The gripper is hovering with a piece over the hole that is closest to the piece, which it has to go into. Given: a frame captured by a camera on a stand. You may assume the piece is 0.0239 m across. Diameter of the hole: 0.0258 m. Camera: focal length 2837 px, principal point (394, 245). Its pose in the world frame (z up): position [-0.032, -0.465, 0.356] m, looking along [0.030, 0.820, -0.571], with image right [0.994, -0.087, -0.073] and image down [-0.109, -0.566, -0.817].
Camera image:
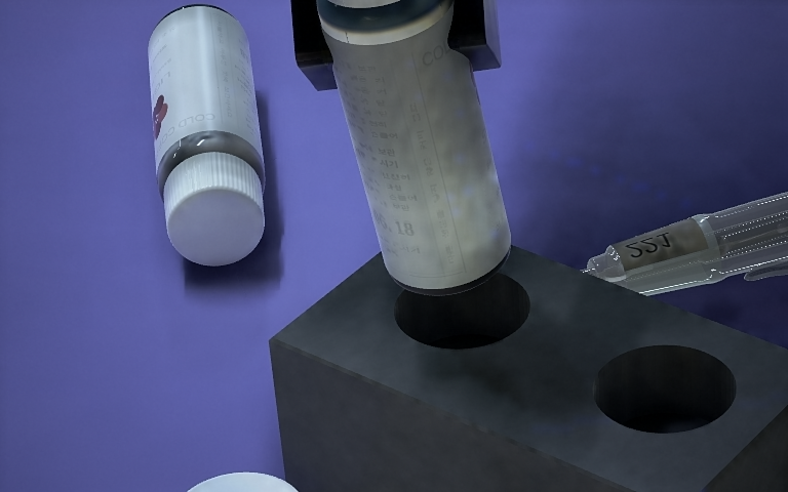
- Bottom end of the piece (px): (450, 259)
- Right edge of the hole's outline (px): (530, 302)
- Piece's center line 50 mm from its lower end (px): (395, 39)
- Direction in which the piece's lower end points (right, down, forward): [0.20, 0.77, 0.61]
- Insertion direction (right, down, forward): [0.07, 0.82, 0.57]
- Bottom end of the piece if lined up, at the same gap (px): (457, 250)
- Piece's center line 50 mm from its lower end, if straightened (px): (432, 26)
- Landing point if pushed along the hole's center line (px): (454, 316)
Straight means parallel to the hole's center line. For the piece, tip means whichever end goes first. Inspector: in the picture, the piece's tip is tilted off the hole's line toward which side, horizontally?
Right
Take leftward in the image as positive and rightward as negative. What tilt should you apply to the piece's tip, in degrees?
8°
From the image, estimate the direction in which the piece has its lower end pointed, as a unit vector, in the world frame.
[0.14, 0.05, -0.99]
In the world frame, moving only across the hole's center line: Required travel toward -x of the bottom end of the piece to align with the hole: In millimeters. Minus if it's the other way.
-1.7
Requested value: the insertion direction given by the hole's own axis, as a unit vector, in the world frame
[0.00, 0.00, -1.00]
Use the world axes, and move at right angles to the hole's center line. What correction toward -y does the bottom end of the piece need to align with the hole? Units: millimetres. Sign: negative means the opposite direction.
-2.5
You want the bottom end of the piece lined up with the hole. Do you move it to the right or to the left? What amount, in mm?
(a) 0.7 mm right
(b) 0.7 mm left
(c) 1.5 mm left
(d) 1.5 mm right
d
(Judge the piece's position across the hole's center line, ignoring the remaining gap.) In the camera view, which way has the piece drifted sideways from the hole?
To the left
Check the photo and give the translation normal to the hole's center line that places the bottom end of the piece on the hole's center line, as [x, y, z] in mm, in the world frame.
[1.7, 2.5, 0.0]
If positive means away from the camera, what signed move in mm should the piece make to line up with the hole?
+2.6 mm
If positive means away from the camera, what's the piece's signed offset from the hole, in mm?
-2.6 mm
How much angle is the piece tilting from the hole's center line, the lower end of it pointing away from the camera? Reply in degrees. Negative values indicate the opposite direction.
3
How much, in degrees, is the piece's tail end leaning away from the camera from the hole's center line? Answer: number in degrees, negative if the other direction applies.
-3
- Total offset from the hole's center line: 3.0 mm
